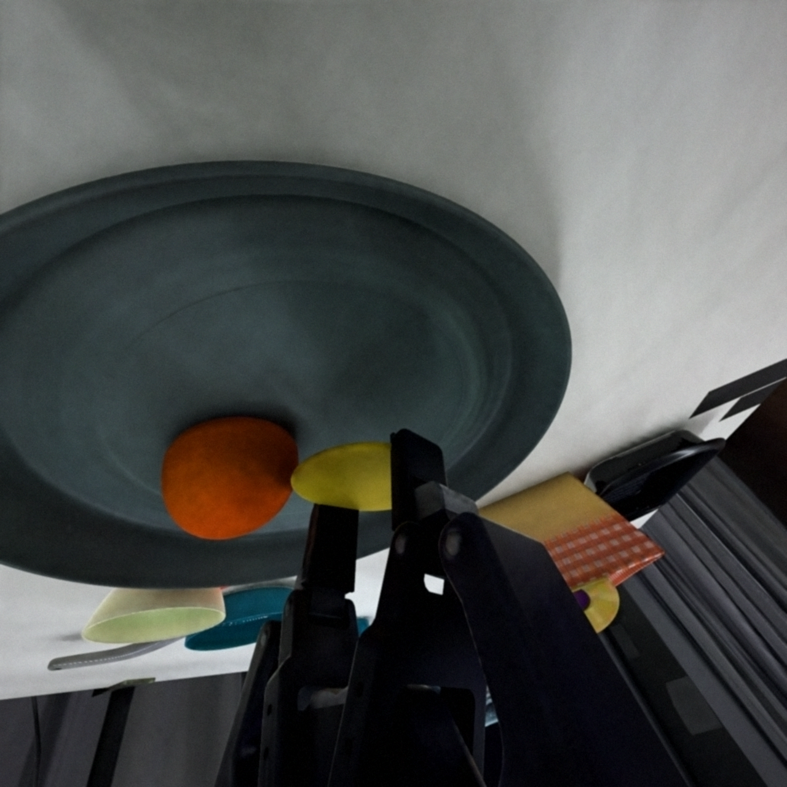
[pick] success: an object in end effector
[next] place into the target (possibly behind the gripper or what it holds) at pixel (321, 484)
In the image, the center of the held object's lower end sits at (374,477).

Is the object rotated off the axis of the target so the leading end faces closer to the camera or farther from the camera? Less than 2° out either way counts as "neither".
Closer

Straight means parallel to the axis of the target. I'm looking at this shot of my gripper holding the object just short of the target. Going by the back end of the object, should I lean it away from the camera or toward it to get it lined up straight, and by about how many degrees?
Toward the camera, 3°

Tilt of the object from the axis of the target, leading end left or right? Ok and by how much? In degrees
9° right

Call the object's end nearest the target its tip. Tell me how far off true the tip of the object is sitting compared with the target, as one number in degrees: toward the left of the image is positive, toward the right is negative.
-9°

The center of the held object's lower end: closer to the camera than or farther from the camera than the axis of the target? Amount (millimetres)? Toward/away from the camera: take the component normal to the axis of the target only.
11.8 mm closer

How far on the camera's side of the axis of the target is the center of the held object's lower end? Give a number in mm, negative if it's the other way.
11.8

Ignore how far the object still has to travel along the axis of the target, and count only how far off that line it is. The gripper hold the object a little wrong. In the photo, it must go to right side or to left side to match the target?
Left side

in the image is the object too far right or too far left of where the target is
too far right

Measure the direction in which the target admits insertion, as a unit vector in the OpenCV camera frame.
[-0.28, -0.70, 0.65]

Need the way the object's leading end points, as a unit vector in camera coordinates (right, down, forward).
[-0.12, -0.76, 0.63]

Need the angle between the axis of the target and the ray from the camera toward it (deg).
61

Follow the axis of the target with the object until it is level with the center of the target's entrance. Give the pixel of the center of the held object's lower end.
(369,458)
